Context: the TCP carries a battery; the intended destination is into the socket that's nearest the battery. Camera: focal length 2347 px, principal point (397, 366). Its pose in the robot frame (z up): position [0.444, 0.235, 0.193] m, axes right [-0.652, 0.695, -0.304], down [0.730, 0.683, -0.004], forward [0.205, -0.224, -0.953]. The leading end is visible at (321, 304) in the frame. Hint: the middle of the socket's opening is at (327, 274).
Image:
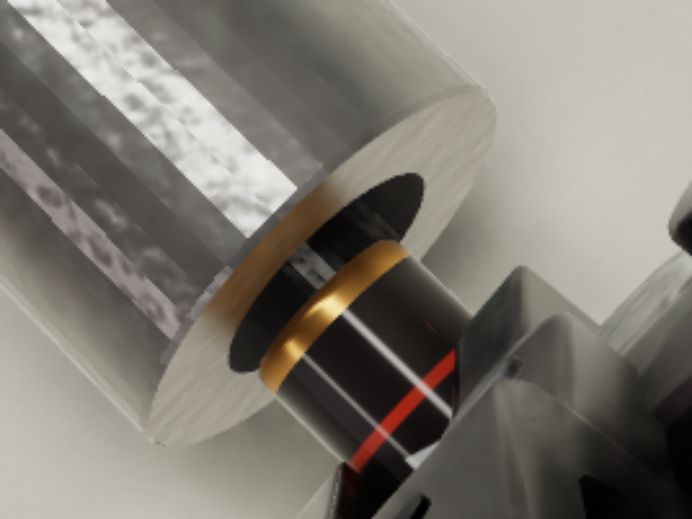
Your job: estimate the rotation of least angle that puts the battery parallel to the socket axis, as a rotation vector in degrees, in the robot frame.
[7, 0, 1]
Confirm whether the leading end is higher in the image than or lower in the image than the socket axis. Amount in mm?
lower, 1.8 mm
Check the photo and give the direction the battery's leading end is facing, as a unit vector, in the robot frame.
[-0.02, -0.99, 0.13]
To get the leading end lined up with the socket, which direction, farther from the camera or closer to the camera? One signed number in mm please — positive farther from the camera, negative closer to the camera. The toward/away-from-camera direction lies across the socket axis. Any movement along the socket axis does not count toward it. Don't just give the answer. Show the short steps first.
Leading end at (321, 304), socket at (327, 274)
Gap along the axis ≈ 1.7 mm
Pushed straight in, it lands at (304, 287)
Its miss has a component of 7.6 px closer to the camera
Scale that way ≈ 3.82 px/mm
Offset = 7.6 / 3.82 = 2.0 mm
Answer: 2.0
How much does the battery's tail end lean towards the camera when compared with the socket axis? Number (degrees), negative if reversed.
-7
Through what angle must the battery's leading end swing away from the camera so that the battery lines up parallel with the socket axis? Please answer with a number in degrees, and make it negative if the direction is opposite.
7
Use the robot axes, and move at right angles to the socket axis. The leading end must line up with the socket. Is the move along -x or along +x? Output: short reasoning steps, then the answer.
Move down in the image ≈ -1.8 mm, along [0.98, 0.00, 0.21]
Move farther from the camera ≈ 2.0 mm, along [0.21, 0.00, -0.98]
x: -1.8 × 0.98 + 2.0 × 0.21 = -1.3 mm
Answer: -x
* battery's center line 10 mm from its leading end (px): (422, 401)
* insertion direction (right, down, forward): [-0.69, -0.68, 0.22]
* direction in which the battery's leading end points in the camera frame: [-0.71, -0.69, 0.10]
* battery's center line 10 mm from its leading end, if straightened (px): (419, 400)
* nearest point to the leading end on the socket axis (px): (344, 291)
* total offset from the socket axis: 2.7 mm
